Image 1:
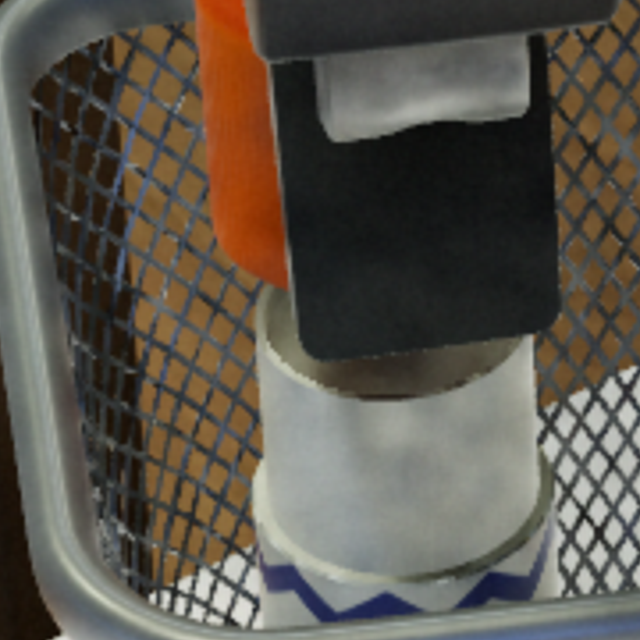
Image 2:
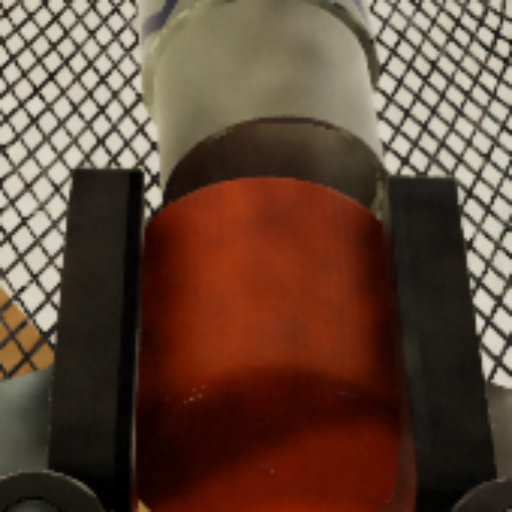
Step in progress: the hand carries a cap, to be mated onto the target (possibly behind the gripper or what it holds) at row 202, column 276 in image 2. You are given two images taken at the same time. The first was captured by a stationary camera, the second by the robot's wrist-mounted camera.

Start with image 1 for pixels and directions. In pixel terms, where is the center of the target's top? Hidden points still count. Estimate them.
(392, 313)
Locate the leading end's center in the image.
(373, 211)
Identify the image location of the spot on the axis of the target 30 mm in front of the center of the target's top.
(376, 21)
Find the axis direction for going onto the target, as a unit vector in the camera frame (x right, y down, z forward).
[0.05, 0.77, 0.64]
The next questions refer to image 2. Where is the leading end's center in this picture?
(263, 274)
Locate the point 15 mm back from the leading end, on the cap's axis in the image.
(266, 389)
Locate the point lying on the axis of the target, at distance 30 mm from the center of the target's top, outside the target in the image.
(303, 428)
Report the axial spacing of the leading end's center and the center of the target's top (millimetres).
9
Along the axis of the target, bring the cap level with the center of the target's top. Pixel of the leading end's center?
(256, 209)
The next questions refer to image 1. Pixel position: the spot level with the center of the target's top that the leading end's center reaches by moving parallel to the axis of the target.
(378, 299)
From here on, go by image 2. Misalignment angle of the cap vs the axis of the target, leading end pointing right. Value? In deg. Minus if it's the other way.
3
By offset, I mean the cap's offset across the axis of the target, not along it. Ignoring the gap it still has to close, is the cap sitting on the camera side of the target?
No
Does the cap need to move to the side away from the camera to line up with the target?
No
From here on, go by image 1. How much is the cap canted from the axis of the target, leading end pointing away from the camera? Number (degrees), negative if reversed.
-3
